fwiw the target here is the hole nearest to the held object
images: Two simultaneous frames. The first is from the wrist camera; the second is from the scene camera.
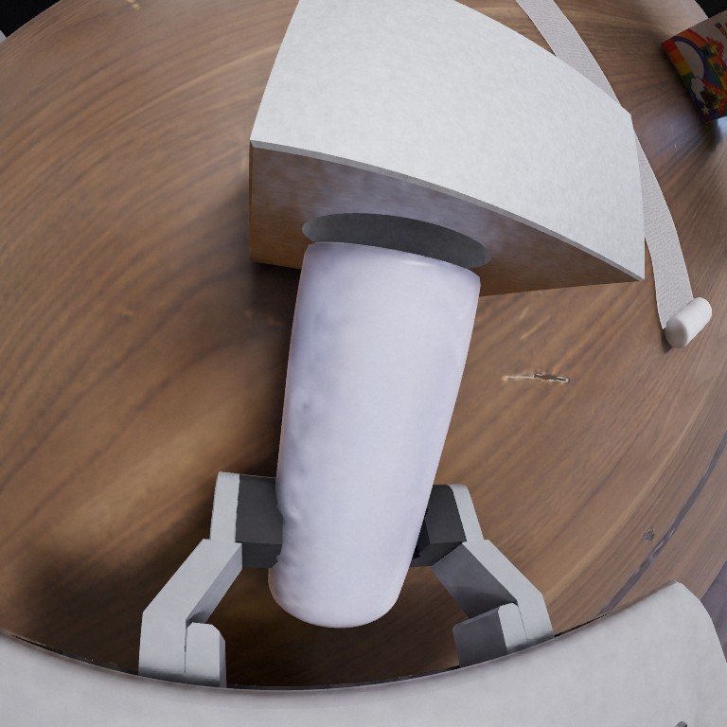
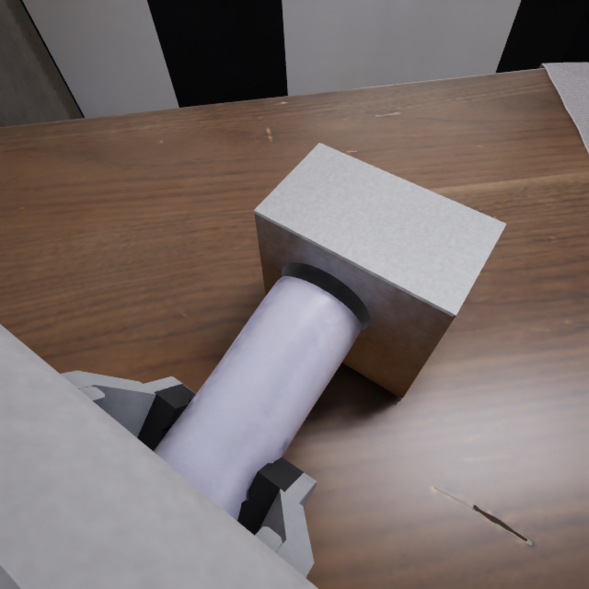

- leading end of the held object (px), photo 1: (396, 259)
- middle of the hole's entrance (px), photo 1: (397, 245)
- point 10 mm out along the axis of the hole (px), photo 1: (391, 295)
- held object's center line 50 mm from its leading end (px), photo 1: (353, 488)
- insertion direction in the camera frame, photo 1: [0.14, -0.99, -0.05]
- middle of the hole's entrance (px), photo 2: (324, 297)
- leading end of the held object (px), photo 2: (320, 303)
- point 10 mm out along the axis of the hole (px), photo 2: (308, 317)
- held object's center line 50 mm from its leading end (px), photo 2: (238, 424)
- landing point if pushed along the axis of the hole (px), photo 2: (324, 297)
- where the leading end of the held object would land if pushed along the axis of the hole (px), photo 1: (397, 246)
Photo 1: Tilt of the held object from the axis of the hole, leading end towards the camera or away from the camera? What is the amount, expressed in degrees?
towards, 8 degrees
